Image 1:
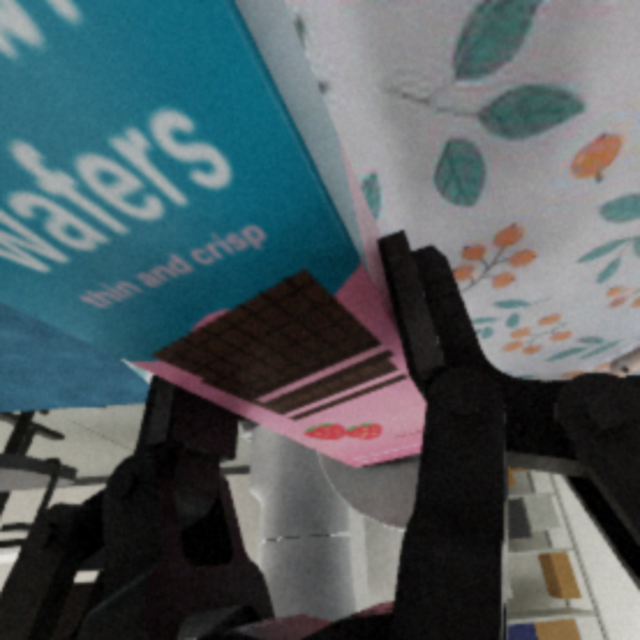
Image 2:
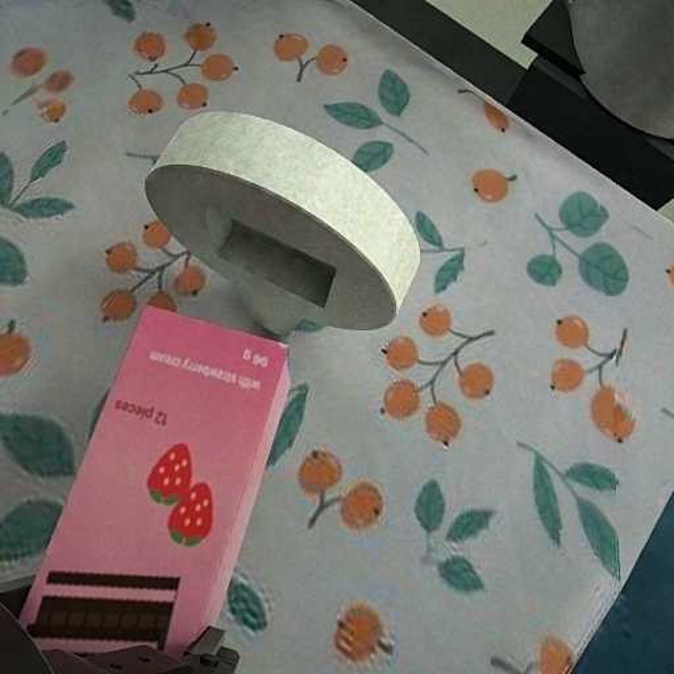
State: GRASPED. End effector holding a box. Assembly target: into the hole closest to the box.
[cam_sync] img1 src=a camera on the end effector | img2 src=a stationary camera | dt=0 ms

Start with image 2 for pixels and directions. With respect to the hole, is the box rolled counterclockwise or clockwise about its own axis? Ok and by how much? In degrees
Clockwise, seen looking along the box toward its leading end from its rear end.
Counterclockwise, 5 deg

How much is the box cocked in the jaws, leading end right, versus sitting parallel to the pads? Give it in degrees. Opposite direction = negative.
0

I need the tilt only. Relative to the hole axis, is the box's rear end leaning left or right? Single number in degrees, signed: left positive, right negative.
-9

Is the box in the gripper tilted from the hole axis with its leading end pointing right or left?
Left

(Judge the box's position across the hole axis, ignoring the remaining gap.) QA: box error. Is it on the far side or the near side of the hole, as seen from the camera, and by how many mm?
Near side, 5 mm

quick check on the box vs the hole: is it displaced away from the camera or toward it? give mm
toward the camera, 5 mm

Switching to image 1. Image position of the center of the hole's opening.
(405, 419)

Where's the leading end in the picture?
(398, 408)

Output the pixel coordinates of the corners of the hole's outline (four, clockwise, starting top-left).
(357, 387), (445, 376), (461, 457), (362, 467)

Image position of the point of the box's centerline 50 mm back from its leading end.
(365, 371)

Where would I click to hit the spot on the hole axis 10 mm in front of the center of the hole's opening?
(404, 414)

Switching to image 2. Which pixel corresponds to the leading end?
(226, 340)

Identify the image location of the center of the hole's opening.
(269, 261)

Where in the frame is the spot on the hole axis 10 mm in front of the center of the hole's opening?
(258, 282)

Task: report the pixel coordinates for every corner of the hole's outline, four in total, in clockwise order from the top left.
(202, 203), (336, 268), (324, 308), (214, 255)

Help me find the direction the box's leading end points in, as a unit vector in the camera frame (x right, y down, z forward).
[0.27, -0.92, 0.29]

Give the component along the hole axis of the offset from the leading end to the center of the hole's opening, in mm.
38 mm

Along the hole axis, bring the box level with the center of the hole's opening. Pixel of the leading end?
(272, 257)

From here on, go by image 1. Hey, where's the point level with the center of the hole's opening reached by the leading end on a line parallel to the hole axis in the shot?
(405, 429)
